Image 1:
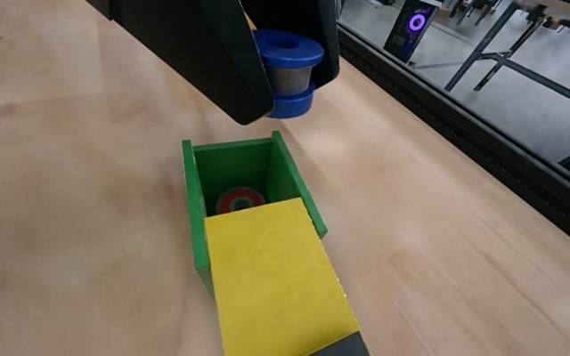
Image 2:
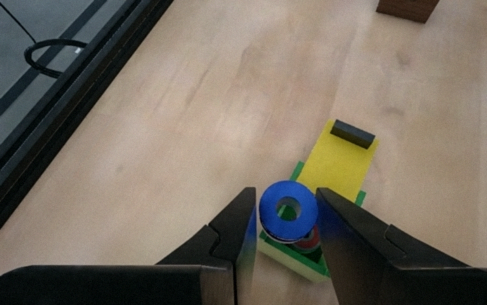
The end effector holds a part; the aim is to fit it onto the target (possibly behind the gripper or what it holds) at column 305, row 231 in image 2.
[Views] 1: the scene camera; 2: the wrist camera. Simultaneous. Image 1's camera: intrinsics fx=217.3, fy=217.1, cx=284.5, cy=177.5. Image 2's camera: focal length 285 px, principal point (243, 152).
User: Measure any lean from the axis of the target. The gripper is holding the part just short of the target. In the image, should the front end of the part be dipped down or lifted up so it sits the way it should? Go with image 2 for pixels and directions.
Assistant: down
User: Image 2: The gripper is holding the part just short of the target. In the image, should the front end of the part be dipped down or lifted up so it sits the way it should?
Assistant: down
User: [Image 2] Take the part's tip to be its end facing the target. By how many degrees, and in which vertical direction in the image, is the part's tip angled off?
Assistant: 5° up
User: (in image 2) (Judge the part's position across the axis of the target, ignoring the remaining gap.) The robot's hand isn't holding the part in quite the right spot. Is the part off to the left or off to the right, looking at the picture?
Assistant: It's off to the left.
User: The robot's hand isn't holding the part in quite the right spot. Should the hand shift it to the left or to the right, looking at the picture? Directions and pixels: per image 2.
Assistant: It should shift it to the right.
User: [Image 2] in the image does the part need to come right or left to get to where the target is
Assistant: right
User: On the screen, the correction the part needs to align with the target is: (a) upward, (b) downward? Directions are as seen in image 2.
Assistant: (a) upward
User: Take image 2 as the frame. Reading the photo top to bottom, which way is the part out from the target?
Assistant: Toward the bottom
